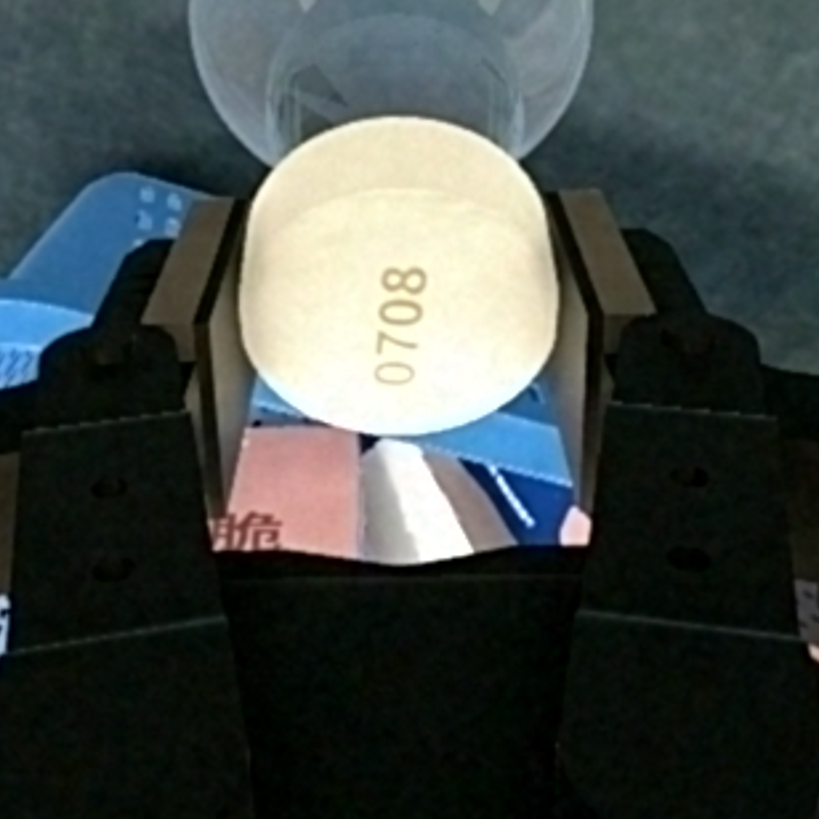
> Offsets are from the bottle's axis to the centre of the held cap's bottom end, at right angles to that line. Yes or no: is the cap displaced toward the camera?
No
